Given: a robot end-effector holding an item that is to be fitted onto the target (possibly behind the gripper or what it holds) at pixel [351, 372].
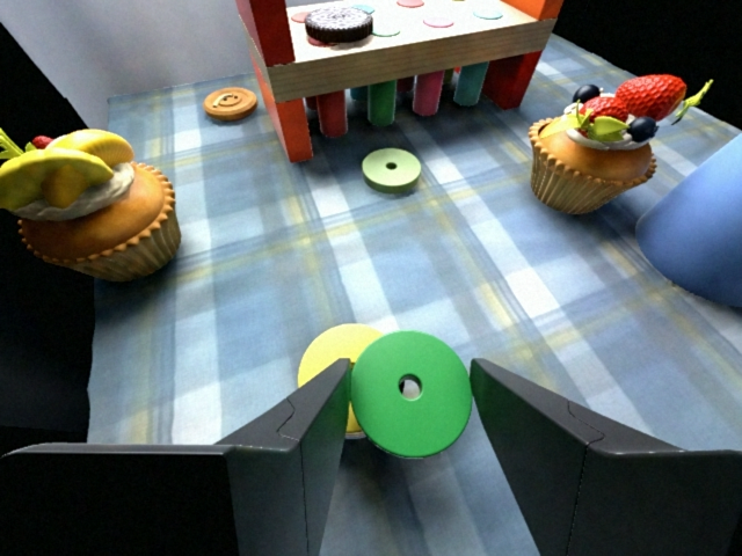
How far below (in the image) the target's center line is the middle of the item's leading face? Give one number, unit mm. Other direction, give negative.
8
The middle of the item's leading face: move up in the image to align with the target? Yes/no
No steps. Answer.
Yes
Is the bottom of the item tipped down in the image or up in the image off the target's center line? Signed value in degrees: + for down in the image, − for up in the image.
0
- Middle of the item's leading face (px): [408, 391]
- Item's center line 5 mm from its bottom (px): [409, 388]
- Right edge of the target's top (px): [405, 373]
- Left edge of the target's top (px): [297, 372]
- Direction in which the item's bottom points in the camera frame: [0.02, 0.54, 0.84]
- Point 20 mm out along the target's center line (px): [349, 356]
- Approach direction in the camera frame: [-0.01, 0.54, 0.84]
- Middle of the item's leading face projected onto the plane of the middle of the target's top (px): [406, 394]
